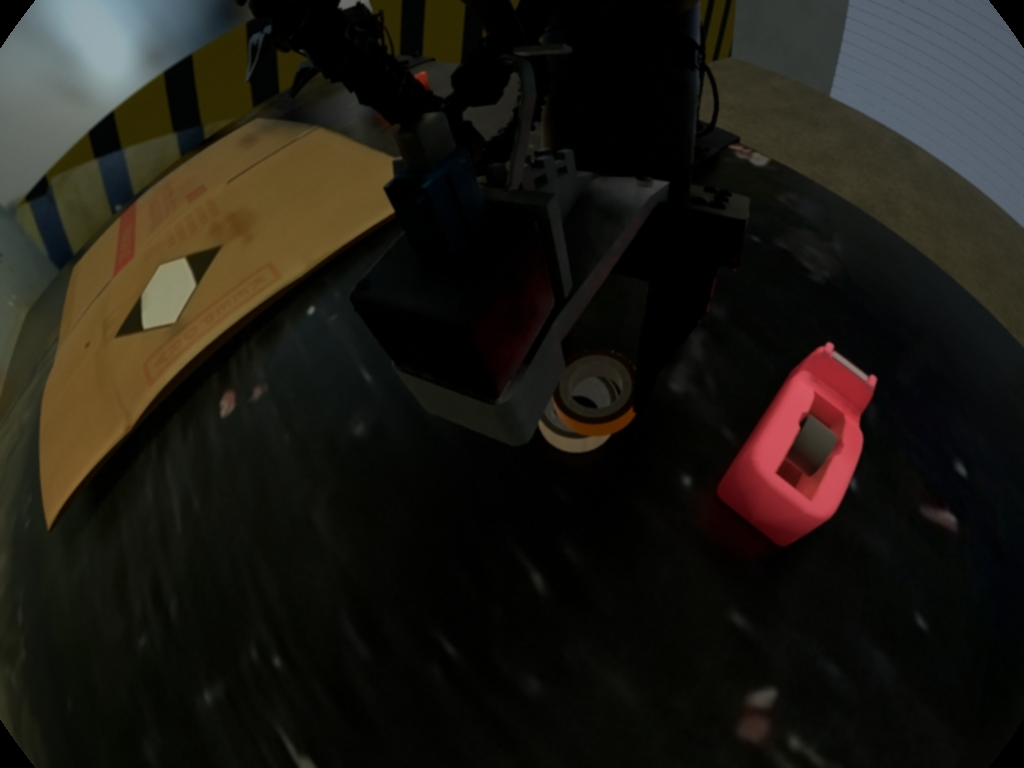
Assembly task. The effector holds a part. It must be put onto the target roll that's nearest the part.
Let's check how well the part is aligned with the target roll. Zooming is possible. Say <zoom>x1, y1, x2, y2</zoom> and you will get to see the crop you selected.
<zoom>500, 270, 730, 500</zoom>
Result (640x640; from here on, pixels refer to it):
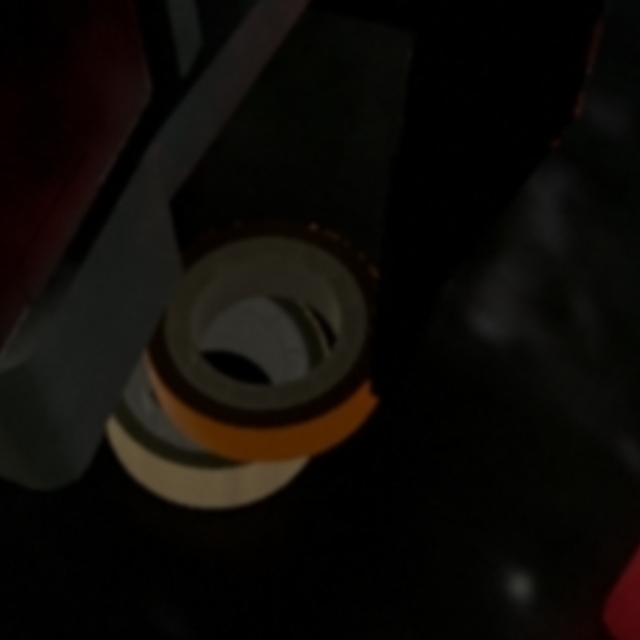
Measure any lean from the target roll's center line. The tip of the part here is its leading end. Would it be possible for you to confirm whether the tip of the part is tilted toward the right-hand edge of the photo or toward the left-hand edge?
It is tilted toward the right-hand edge.
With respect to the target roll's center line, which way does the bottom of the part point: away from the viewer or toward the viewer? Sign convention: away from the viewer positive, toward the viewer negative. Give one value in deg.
-2
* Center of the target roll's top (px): (213, 364)
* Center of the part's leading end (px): (269, 355)
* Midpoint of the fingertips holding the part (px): (267, 343)
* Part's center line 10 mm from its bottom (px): (266, 326)
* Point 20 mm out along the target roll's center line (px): (212, 307)
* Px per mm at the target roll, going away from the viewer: 4.9
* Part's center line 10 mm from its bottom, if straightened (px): (271, 327)
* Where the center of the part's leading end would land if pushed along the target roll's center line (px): (268, 363)
